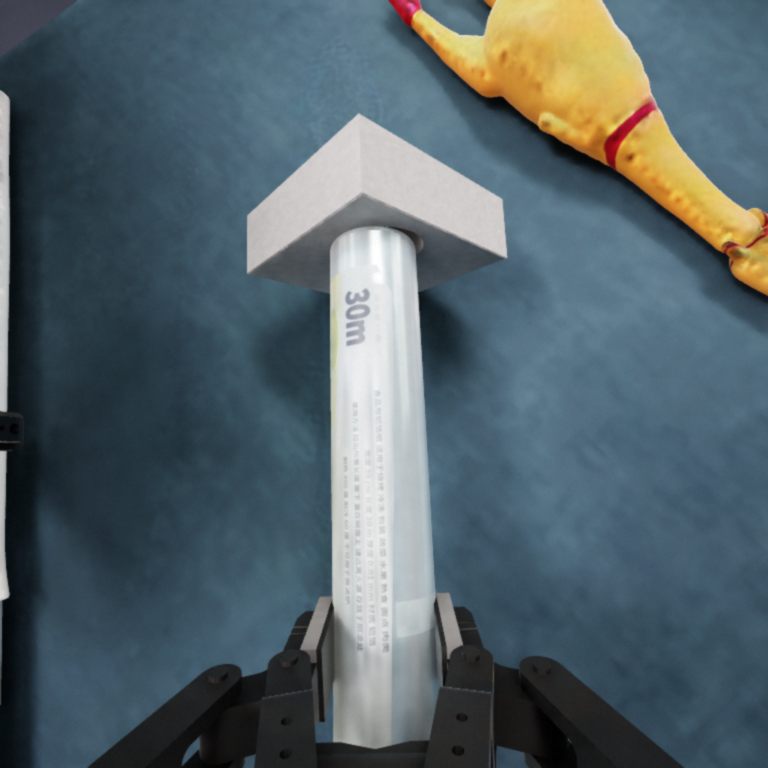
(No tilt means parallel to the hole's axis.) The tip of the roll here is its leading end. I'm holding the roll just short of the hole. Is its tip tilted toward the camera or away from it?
Away from the camera.
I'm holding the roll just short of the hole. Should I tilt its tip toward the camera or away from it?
Toward the camera.
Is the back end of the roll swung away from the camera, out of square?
No
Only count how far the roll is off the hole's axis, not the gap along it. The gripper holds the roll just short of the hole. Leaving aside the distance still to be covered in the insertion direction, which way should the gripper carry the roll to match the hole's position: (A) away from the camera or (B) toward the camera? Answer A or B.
A
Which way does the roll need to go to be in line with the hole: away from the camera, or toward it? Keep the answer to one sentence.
It needs to go away from the camera.
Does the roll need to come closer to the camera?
No.
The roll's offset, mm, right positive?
-3.5 mm
